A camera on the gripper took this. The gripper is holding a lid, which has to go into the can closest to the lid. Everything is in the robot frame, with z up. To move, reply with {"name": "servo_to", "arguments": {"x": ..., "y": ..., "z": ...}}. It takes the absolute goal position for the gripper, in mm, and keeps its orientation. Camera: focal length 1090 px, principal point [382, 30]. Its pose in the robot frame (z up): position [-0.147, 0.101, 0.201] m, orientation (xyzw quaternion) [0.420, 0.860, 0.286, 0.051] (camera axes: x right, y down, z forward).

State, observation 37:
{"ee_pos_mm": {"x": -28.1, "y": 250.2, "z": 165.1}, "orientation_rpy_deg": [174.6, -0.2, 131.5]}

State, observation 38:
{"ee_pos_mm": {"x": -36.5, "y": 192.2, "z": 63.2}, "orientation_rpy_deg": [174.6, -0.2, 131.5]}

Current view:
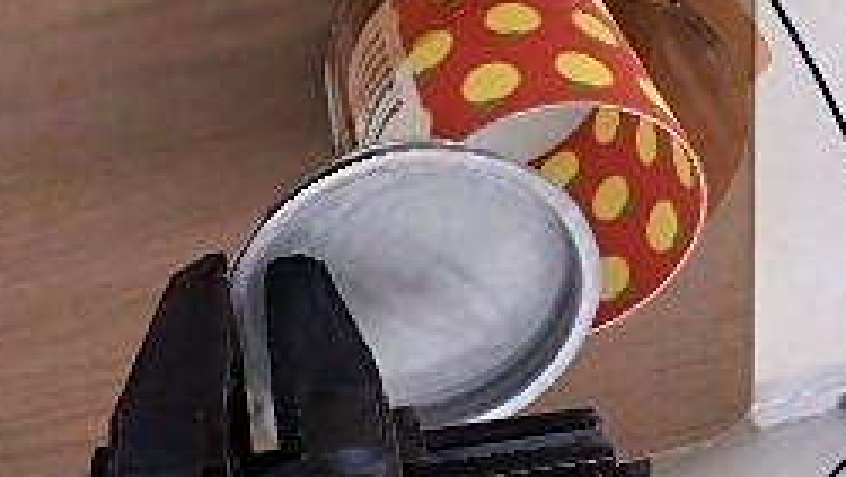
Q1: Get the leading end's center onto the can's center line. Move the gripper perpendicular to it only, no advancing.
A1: {"name": "servo_to", "arguments": {"x": -55.0, "y": 212.6, "z": 63.2}}

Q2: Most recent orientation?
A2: [174.6, -0.2, 131.5]

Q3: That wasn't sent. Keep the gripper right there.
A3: {"name": "servo_to", "arguments": {"x": -36.5, "y": 192.2, "z": 63.2}}

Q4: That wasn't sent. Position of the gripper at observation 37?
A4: {"x": -28.1, "y": 250.2, "z": 165.1}
